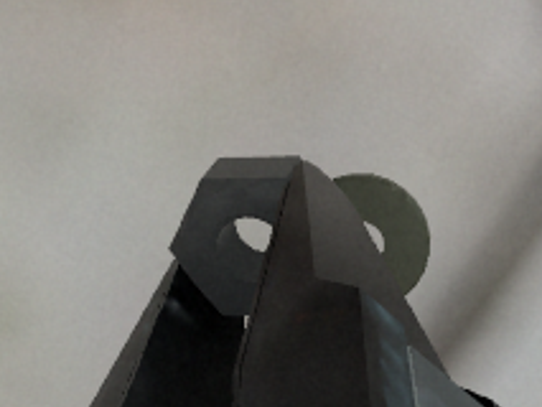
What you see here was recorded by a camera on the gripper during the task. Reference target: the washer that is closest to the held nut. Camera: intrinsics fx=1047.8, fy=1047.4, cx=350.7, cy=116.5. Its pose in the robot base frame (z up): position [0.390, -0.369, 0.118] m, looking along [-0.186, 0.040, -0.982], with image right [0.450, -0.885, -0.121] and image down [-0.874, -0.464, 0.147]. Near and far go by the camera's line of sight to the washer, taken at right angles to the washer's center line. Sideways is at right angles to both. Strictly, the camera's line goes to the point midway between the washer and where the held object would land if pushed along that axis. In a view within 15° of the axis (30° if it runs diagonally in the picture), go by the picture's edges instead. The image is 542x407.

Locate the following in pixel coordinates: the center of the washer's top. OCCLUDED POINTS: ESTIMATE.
x=360, y=244
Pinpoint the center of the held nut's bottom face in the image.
x=268, y=220
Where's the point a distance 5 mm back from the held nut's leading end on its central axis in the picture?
x=256, y=240
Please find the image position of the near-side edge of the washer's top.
x=395, y=186
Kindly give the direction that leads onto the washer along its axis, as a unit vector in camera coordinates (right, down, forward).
[0.12, -0.15, 0.98]
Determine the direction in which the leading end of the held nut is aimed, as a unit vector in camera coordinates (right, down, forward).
[0.16, -0.30, 0.94]
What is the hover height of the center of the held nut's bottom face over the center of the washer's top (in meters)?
0.0095
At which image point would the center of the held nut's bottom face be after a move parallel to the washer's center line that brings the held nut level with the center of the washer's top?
x=284, y=200
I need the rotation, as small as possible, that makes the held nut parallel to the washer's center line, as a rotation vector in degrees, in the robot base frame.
[-2, 9, 0]
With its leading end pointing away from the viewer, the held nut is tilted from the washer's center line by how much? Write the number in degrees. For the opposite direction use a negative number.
-9
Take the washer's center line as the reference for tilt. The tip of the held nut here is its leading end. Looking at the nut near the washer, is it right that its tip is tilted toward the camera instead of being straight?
Yes
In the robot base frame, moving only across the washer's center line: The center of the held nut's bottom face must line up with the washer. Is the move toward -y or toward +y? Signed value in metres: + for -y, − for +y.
0.0100
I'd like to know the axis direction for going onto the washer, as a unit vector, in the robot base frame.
[0.00, 0.00, -1.00]
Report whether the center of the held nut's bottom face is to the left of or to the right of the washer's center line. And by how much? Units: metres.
0.0100 m left
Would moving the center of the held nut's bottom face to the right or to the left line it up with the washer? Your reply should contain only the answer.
Right
